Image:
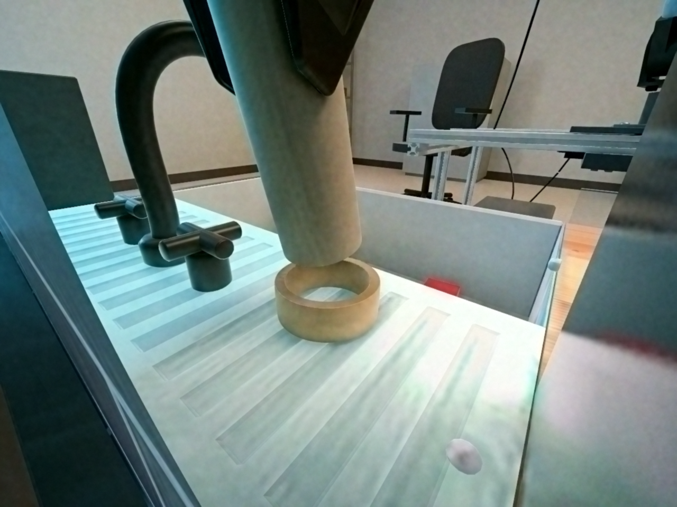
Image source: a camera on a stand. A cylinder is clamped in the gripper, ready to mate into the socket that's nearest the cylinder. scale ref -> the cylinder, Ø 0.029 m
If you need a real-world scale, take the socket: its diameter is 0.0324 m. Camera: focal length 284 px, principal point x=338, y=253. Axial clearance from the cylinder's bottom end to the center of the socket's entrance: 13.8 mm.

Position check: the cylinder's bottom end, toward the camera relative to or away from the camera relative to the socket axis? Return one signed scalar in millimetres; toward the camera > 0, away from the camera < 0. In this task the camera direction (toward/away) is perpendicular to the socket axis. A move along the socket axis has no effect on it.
-0.6
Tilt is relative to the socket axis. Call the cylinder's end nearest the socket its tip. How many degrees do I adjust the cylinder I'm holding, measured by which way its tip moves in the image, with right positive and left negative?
-10°
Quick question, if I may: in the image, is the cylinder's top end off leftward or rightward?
It is off 10° leftward.
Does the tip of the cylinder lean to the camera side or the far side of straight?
It leans to the far side, by 8°.
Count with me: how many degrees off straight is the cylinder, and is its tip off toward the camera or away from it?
8 degrees, away from the camera.
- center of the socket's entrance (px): x=327, y=277
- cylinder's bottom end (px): x=322, y=243
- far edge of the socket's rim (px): x=327, y=258
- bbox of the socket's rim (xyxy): [284, 258, 370, 300]
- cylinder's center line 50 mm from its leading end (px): x=290, y=89
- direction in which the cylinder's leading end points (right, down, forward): [0.15, 0.83, 0.54]
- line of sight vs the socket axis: 60°
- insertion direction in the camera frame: [-0.01, 0.91, 0.42]
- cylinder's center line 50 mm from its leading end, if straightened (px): x=320, y=87
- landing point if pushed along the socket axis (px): x=323, y=276
